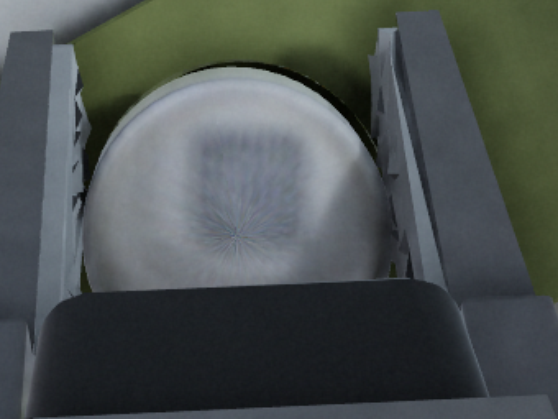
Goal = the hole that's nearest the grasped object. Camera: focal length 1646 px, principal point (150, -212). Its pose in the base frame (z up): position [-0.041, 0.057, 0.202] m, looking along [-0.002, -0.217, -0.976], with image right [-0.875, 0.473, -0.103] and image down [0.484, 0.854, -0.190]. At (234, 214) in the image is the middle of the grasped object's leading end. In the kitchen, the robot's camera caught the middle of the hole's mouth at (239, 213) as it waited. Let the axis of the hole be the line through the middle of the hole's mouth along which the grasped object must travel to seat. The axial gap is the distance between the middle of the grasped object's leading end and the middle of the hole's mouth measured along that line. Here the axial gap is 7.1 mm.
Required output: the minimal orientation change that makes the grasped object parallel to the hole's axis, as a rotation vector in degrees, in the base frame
[6, 1, 0]
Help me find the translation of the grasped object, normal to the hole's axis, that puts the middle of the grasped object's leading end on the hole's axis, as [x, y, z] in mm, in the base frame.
[0.0, 0.3, 0.0]
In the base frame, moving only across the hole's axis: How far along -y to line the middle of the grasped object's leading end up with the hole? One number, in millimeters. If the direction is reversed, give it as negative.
-0.3
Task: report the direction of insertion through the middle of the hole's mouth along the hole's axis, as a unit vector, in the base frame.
[0.00, 0.00, -1.00]
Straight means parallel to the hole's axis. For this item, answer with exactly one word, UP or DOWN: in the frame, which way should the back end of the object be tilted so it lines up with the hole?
UP
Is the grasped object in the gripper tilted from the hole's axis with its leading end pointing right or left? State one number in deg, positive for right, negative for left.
-4
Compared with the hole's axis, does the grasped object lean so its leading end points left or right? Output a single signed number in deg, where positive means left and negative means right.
4
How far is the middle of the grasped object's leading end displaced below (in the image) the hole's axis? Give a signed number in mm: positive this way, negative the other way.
-0.3
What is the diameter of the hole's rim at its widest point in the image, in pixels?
314
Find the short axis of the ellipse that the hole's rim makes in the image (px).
301
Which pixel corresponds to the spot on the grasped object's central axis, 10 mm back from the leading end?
(236, 229)
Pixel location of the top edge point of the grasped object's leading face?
(233, 66)
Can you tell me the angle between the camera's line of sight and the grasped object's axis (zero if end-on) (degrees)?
8
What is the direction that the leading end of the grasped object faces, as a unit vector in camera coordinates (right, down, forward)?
[0.03, 0.11, 0.99]
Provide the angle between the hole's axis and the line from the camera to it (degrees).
5
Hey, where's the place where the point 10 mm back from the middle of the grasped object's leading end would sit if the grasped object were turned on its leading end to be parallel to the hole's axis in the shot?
(229, 220)
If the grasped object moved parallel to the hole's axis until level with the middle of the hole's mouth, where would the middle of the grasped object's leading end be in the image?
(238, 210)
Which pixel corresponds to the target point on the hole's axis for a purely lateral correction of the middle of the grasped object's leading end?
(236, 217)
